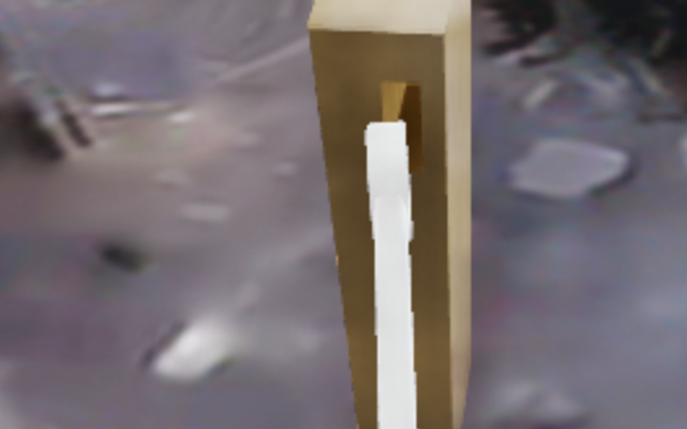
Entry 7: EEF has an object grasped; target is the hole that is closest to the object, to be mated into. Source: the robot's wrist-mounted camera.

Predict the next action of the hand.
Swing the object's tail end 9° left and 2° away from the camera, pivoting on its leading end. Move the object 1.4 mm right and 6.1 mm away from the camera. Then push it straight in.
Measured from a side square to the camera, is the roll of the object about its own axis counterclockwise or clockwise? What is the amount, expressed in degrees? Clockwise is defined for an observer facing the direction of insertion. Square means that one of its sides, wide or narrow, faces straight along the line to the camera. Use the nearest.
counterclockwise, 2°
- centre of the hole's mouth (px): (402, 129)
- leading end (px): (388, 145)
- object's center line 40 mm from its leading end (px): (396, 365)
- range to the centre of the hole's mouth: 18.7 cm
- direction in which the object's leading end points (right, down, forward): [-0.03, -0.83, 0.56]
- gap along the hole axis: 11.7 mm
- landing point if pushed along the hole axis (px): (400, 92)
